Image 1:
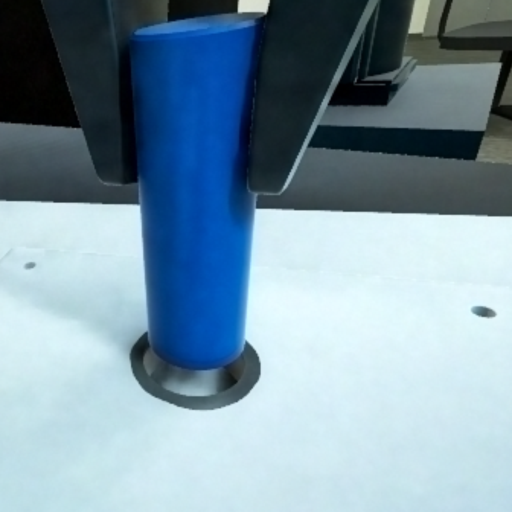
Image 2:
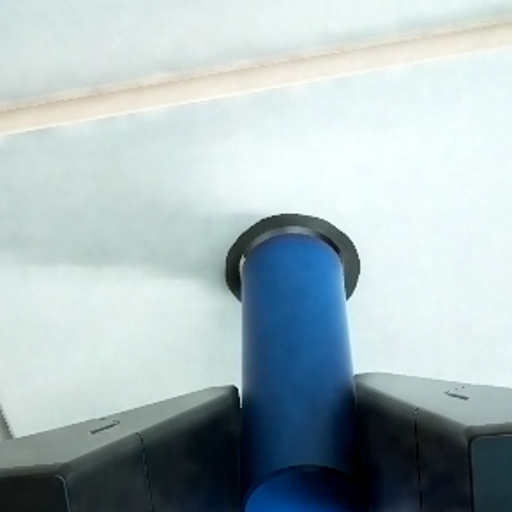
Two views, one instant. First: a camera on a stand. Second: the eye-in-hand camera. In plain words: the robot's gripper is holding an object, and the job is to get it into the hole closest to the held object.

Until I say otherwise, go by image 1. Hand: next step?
Shift the object 1.7 mm toward the viewer. Then guide it straight in.
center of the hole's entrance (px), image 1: (192, 358)
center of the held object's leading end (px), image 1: (195, 339)
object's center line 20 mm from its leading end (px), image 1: (195, 239)
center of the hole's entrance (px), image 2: (292, 269)
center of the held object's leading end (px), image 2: (291, 272)
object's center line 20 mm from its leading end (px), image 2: (296, 356)
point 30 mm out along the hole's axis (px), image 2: (297, 397)
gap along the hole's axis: 3.0 mm
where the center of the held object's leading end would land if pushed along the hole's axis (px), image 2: (291, 261)
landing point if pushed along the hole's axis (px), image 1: (195, 352)
